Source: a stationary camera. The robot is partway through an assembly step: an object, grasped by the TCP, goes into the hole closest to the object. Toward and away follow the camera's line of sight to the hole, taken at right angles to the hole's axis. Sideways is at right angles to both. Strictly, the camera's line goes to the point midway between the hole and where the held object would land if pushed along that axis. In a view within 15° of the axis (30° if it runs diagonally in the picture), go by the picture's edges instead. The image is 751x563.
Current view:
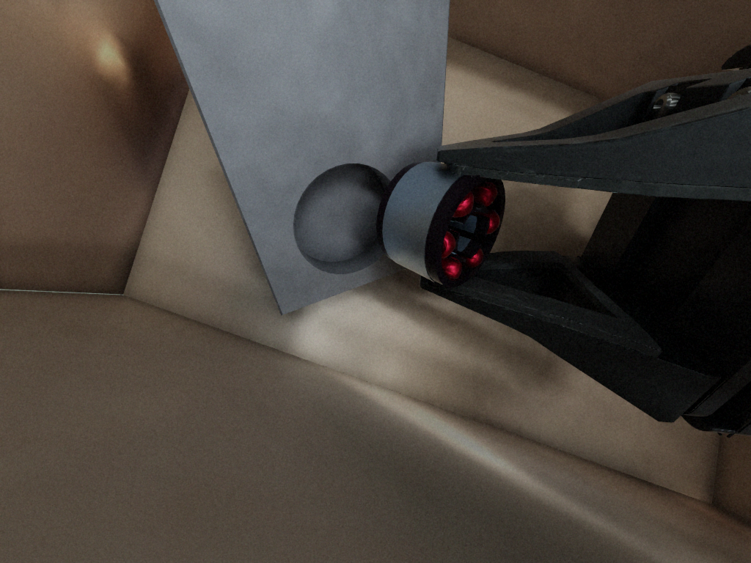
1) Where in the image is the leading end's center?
(413, 214)
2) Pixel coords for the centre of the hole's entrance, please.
(351, 224)
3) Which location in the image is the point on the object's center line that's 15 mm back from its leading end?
(448, 226)
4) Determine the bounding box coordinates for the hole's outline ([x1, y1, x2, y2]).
[293, 163, 400, 274]
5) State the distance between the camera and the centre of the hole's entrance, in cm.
9.8 cm
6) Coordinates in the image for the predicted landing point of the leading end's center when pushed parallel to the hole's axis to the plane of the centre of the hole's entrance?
(402, 208)
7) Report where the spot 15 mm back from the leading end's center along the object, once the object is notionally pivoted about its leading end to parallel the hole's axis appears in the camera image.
(439, 230)
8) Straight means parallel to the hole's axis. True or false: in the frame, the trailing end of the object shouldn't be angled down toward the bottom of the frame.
False
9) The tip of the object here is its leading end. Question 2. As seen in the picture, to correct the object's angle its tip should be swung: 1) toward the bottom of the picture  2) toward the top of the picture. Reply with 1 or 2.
2
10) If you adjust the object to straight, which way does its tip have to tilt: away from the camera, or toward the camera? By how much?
Away from the camera, 10 degrees
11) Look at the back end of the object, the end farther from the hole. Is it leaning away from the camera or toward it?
Away
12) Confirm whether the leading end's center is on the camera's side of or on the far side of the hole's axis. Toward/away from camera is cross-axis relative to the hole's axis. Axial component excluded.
Far side
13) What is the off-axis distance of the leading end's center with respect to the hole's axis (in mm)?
21
